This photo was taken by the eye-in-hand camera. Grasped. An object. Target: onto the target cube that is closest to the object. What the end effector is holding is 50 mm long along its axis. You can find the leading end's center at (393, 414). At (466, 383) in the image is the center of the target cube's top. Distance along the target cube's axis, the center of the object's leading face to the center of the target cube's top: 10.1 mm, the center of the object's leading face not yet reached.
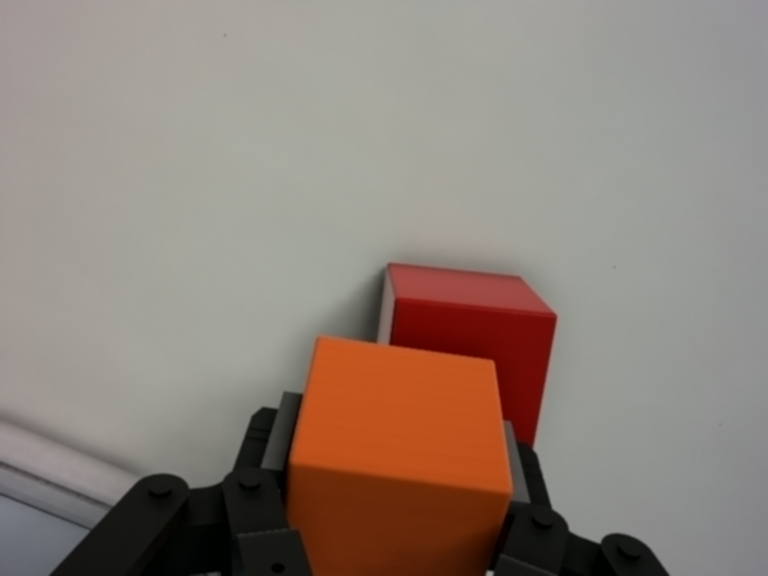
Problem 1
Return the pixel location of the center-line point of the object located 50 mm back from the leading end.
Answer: (385, 552)

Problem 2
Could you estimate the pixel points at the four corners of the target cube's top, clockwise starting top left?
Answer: (395, 298), (559, 315), (531, 463), (376, 449)

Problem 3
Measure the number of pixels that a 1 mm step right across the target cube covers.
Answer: 3.3

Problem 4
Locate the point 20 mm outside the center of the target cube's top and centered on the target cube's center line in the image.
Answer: (476, 410)

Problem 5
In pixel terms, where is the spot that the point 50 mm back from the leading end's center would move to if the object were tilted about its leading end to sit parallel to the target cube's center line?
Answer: (405, 506)

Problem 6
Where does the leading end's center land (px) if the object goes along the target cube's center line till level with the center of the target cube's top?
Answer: (391, 401)

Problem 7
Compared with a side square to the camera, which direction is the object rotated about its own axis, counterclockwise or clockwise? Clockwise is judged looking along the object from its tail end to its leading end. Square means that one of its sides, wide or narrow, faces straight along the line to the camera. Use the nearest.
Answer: Clockwise

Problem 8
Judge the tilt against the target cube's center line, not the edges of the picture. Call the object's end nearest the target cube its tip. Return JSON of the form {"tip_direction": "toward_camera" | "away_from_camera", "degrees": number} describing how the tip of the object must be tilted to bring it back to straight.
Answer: {"tip_direction": "away_from_camera", "degrees": 14}
